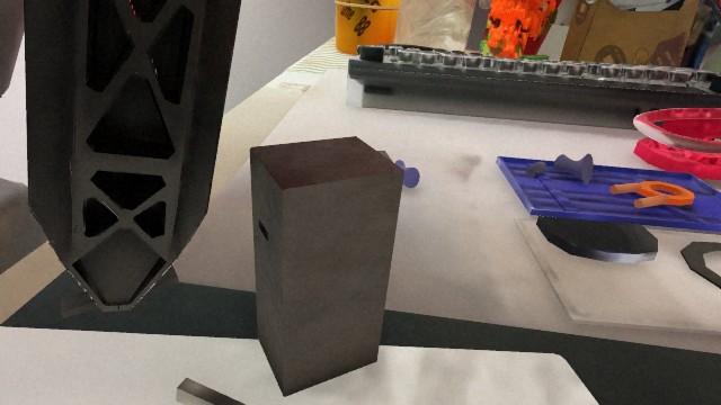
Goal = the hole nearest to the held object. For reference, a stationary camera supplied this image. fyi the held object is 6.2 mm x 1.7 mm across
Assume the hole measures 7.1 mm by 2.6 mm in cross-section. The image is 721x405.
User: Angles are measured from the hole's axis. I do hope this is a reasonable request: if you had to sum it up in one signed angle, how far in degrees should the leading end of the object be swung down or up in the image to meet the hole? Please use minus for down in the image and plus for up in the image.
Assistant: -5.2°
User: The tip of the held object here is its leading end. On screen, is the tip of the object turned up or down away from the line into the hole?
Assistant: up
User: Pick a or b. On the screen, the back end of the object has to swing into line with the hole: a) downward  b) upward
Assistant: b
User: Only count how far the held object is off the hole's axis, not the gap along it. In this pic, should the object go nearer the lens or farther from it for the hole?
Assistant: Nearer
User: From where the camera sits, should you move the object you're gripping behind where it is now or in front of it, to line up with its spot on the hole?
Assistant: In front
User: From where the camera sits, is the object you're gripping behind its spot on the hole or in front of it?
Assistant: Behind
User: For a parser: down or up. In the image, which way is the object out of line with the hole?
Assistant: down
